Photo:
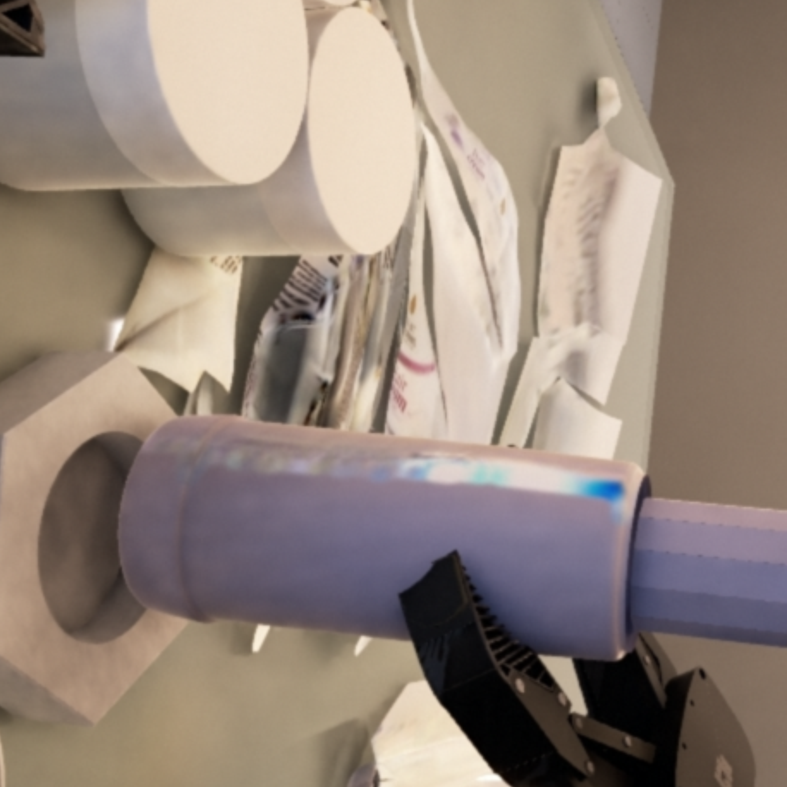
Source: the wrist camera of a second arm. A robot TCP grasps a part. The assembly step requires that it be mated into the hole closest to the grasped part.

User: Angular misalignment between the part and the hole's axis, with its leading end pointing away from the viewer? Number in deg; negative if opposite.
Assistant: -6
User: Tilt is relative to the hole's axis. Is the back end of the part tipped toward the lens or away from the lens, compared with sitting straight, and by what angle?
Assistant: Away from the lens, 6°
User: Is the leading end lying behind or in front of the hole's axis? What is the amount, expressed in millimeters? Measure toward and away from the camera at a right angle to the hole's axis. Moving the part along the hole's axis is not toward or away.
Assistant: 15.4 mm behind
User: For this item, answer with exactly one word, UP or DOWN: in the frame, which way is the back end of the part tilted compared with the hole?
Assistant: DOWN
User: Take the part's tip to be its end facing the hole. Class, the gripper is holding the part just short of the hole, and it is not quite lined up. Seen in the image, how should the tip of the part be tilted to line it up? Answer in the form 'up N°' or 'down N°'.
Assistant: down 2°
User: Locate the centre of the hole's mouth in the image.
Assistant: [109, 536]
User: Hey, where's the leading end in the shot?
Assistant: [164, 511]
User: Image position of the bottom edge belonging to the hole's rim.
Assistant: [97, 644]
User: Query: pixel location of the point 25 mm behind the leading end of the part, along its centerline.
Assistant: [226, 518]
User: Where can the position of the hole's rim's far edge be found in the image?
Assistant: [170, 539]
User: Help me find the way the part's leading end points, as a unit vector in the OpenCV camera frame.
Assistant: [-0.98, -0.07, 0.21]
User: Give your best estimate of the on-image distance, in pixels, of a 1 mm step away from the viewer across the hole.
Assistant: 1.7
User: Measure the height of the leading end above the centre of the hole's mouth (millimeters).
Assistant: 11.1
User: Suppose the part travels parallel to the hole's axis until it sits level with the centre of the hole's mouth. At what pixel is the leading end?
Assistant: [138, 510]
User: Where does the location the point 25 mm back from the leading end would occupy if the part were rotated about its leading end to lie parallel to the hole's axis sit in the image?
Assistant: [222, 515]
